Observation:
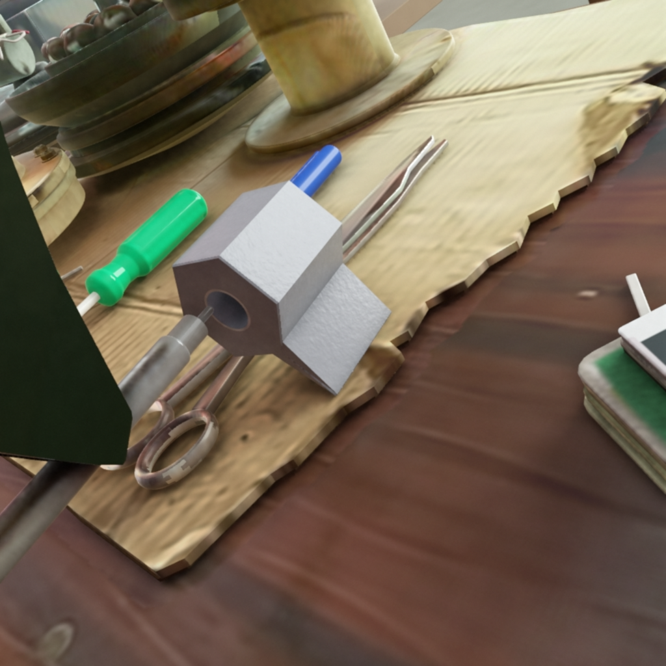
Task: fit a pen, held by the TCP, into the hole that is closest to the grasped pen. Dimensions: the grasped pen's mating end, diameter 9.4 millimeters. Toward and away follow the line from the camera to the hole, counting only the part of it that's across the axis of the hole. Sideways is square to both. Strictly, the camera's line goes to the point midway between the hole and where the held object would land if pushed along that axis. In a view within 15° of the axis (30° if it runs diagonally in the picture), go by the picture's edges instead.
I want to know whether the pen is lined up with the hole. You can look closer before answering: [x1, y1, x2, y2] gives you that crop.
[130, 250, 280, 400]
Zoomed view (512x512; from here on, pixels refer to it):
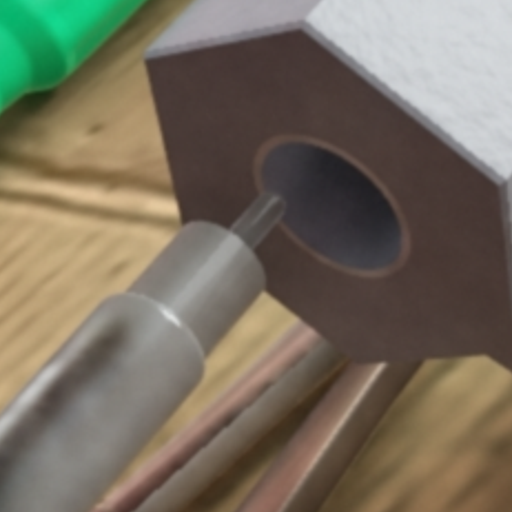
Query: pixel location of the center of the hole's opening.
(331, 207)
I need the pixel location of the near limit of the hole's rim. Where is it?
(362, 171)
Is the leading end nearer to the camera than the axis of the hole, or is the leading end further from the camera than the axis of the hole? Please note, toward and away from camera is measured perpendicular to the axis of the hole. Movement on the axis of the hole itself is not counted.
nearer
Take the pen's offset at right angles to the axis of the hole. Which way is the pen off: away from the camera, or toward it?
toward
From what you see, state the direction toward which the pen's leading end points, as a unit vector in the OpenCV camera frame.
[0.46, -0.65, 0.61]
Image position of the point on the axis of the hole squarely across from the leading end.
(299, 244)
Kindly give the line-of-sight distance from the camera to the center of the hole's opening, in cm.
21.7 cm
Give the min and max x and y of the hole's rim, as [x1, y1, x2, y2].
[261, 142, 401, 269]
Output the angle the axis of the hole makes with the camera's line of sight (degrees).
56°
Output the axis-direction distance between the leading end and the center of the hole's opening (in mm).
4.6 mm
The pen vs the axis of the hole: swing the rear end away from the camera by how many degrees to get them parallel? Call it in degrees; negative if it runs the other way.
0
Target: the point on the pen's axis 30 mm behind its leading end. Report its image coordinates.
(44, 463)
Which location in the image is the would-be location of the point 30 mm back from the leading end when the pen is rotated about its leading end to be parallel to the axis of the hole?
(43, 464)
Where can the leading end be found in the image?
(278, 197)
